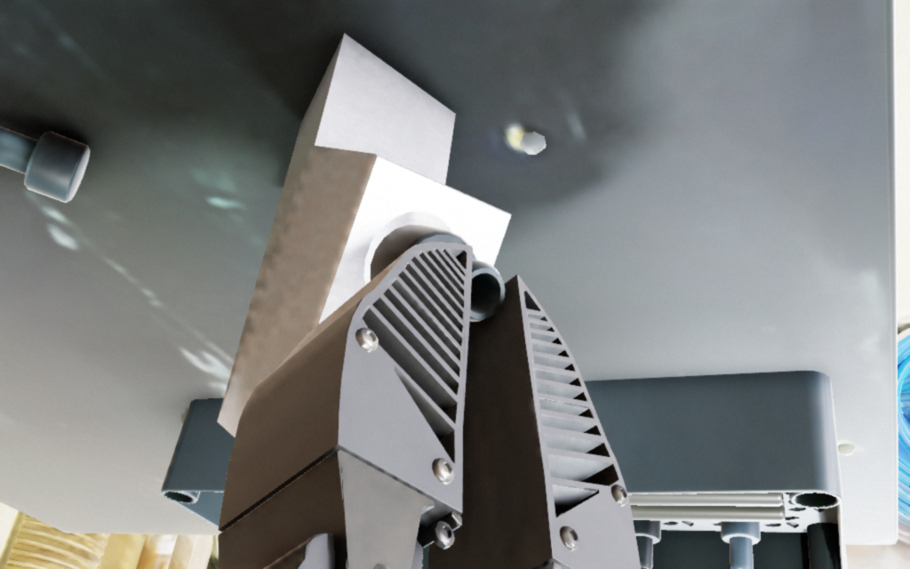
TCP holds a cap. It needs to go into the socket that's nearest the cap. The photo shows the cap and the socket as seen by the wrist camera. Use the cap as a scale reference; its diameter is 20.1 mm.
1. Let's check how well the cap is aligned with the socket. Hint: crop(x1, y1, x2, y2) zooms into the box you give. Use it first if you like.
crop(270, 160, 570, 460)
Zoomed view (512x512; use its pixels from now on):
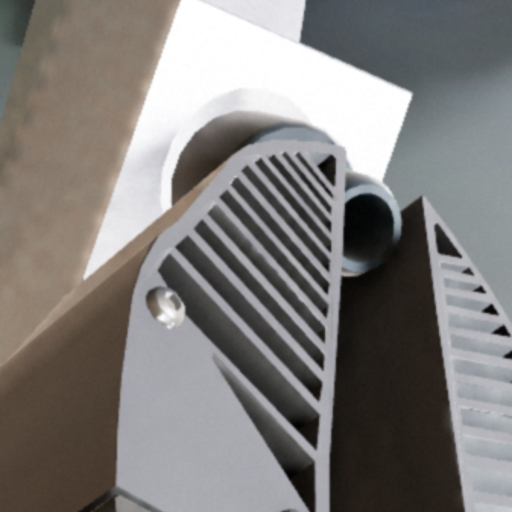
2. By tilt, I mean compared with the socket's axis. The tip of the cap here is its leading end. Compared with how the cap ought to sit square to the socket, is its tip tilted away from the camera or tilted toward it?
Away from the camera
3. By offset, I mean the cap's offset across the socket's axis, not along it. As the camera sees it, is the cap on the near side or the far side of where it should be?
the near side
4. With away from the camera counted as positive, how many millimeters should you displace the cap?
4 mm
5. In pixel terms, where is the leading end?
(239, 187)
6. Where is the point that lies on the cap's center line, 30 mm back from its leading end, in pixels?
(359, 226)
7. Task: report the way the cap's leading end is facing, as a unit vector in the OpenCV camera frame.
[-0.49, -0.16, 0.85]
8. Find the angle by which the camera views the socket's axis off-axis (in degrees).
33°
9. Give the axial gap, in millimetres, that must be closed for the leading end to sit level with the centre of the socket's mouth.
4 mm
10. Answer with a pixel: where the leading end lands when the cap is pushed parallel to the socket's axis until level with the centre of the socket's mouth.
(222, 181)
